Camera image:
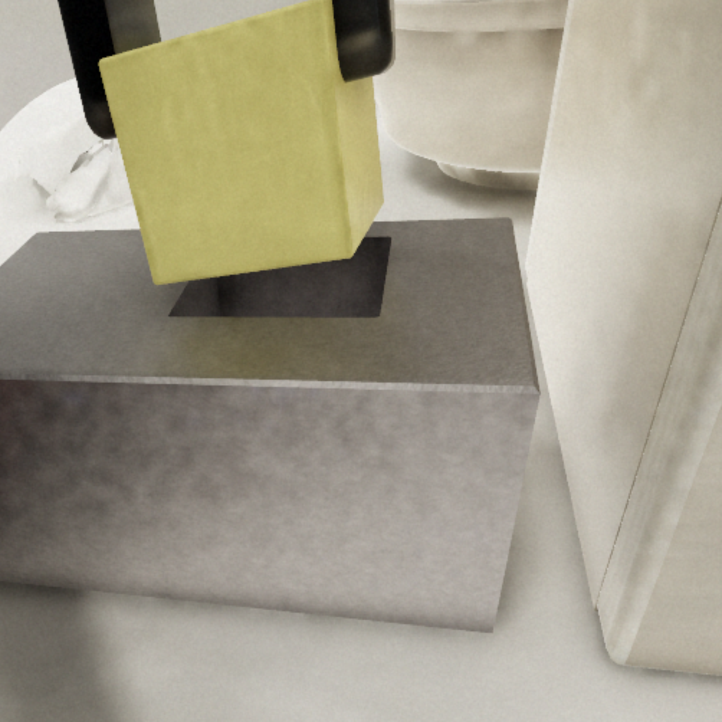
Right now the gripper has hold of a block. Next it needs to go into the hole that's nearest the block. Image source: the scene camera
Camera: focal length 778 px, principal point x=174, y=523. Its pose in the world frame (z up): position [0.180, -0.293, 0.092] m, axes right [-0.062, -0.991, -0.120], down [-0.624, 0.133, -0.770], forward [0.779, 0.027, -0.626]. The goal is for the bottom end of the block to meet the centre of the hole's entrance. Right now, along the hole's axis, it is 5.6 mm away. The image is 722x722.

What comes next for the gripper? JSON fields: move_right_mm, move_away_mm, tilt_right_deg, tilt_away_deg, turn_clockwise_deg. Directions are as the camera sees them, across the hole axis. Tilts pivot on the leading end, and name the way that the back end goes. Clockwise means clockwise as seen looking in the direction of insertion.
{"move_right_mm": 1.8, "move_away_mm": 1.2, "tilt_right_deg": 7, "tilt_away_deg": -7, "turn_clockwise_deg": -4}
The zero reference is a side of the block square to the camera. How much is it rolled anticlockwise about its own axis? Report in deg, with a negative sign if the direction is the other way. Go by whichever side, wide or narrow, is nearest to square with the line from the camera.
-16.8
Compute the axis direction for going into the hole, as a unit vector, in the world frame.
[0.00, 0.00, -1.00]
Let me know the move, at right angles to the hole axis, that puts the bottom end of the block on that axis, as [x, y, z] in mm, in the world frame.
[1.0, -1.9, 0.0]
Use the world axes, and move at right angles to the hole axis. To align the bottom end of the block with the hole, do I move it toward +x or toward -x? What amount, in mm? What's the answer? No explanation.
+x, 1.0 mm
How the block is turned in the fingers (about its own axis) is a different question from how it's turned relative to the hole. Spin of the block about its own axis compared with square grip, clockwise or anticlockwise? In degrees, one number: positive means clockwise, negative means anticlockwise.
5.0
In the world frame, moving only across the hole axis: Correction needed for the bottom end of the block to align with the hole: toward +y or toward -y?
-y
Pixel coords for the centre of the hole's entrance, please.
x=286, y=274
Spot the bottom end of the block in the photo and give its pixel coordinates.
x=273, y=243
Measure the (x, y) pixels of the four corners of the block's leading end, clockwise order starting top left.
x=152, y=286, x=214, y=232, x=385, y=204, x=353, y=258
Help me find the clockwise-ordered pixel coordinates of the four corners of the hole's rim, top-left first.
x=213, y=241, x=392, y=236, x=379, y=317, x=167, y=317
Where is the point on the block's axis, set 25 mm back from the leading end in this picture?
x=244, y=63
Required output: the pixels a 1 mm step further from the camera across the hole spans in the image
2.4
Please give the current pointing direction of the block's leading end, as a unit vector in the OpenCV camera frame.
[0.23, 0.83, 0.50]
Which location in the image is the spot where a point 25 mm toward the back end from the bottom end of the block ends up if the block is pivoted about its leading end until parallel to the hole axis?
x=266, y=61
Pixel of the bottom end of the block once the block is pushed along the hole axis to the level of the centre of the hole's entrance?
x=275, y=278
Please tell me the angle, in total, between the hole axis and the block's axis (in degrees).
10.0°
